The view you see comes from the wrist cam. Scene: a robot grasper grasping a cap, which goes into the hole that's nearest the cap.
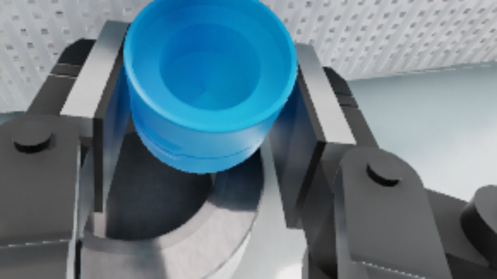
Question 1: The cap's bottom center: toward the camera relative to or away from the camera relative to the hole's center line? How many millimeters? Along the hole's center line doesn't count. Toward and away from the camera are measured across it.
Away, 11.9 mm
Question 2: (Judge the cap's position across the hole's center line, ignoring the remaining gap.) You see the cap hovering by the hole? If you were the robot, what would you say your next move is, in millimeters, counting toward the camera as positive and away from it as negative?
+11.9 mm
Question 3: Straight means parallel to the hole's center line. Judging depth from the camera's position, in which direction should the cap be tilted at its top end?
Away from the camera's position
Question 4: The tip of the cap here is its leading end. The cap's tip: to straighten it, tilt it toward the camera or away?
Toward, by 7°.
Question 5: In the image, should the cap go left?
Yes
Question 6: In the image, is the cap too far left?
No
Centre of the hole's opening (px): (140, 162)
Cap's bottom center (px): (202, 108)
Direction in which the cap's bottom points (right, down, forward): [-0.12, 0.54, 0.84]
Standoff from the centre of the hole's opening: 3.2 mm
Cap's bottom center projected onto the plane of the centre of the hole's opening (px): (201, 115)
